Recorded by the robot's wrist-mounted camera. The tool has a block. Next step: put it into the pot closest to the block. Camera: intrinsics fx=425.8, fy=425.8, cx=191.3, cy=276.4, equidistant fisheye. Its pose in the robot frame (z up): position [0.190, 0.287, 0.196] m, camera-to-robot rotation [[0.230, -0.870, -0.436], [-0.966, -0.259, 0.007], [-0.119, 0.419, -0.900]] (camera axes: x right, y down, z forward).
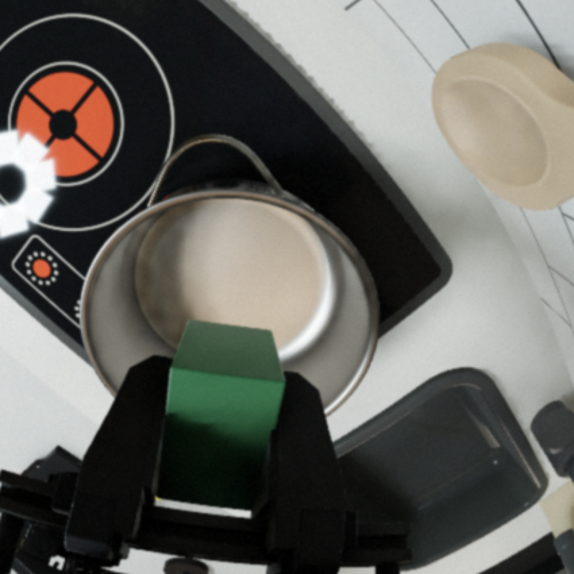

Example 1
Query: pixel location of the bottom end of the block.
(221, 381)
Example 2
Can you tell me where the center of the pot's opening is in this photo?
(227, 341)
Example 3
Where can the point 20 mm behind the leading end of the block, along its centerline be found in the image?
(219, 412)
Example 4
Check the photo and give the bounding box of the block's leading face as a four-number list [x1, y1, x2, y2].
[175, 318, 272, 437]
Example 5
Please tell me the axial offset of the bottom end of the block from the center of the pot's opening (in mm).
35.4 mm
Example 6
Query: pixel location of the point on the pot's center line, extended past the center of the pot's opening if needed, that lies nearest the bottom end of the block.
(222, 401)
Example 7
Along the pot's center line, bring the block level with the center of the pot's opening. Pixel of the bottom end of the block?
(227, 323)
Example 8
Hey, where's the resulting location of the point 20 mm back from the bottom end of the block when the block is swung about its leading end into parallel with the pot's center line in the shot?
(217, 426)
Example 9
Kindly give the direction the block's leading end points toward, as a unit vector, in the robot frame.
[-0.25, -0.04, -0.97]
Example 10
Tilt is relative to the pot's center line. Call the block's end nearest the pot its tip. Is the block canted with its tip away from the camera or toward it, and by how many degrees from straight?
Tip away from the camera, 14°
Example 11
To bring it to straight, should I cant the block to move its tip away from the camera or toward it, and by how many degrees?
Tip toward the camera, 14°
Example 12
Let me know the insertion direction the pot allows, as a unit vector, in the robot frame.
[0.00, 0.00, -1.00]
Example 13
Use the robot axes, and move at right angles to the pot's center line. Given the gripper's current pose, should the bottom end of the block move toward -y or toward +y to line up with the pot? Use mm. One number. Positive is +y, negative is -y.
-2.4
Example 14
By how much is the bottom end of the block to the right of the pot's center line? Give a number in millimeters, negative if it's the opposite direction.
-0.7
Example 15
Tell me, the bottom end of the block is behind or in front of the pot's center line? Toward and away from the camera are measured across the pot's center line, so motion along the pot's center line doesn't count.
in front
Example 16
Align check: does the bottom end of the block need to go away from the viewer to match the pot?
yes
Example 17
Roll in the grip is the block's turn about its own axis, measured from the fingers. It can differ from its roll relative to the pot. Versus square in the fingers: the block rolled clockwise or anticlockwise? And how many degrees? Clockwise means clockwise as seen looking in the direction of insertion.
0°
